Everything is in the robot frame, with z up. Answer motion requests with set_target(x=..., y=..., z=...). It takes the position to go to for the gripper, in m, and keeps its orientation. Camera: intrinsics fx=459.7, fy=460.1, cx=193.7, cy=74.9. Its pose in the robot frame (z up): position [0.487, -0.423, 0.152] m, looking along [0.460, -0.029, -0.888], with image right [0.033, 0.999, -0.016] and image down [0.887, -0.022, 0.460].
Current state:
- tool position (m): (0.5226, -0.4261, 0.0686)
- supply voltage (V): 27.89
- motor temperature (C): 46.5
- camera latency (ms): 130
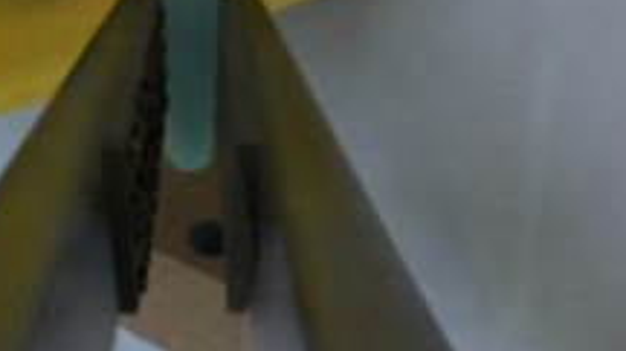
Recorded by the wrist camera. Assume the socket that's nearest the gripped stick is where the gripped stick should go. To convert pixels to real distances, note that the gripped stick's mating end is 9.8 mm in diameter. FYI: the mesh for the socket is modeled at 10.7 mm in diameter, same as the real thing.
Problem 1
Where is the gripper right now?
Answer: (0.5226, -0.4261, 0.0686)
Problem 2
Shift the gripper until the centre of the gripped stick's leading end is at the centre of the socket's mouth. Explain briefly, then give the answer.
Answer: Now at (0.5226, -0.4261, 0.0686)
Move by (0.0319, 0.0044, -0.0077)
x: 0.5226 + 0.0319 = 0.5545
y: -0.4261 + 0.0044 = -0.4217
z: 0.0686 - 0.0077 = 0.0609
Answer: set_target(x=0.5545, y=-0.4217, z=0.0609)
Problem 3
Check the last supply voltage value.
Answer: 27.89 V
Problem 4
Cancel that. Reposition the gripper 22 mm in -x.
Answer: set_target(x=0.5006, y=-0.4261, z=0.0686)
